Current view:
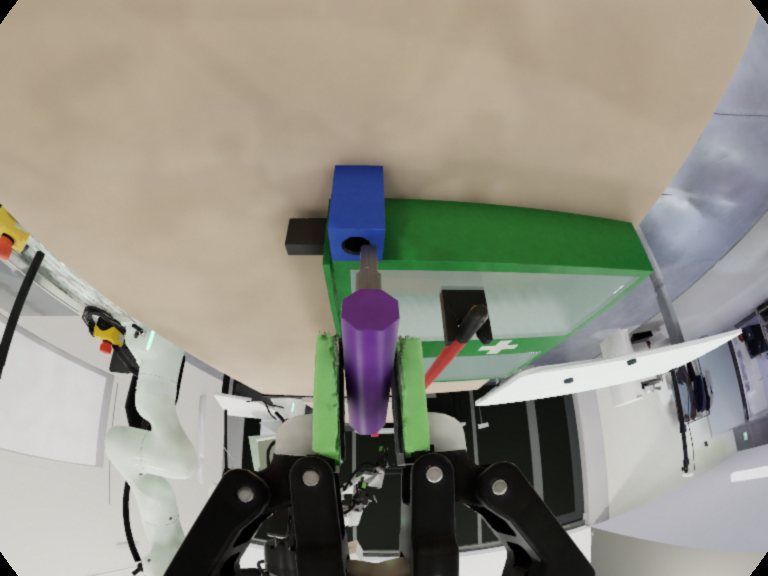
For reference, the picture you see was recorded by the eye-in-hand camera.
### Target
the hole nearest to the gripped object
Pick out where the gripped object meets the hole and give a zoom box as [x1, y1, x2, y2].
[310, 220, 410, 320]
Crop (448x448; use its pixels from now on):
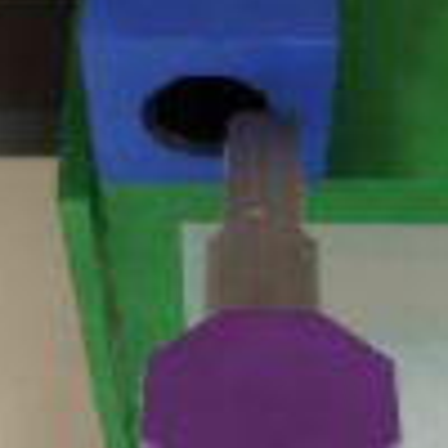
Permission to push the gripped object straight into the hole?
No. Swing the gripped object's back end 19 deg away from the camera, pivoting on its leading end. Move the gripped object 6.2 mm left and 2.9 mm away from the camera. Then guide it straight in.
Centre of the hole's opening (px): [209, 117]
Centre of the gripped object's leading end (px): [263, 132]
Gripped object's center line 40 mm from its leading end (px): [261, 387]
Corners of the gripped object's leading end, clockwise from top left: [232, 106], [295, 107], [293, 158], [232, 157]
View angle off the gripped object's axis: 35 deg
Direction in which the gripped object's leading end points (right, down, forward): [-0.03, -0.67, 0.74]
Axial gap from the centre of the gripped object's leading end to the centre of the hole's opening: 4.2 mm
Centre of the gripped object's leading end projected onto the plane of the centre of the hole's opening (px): [263, 103]
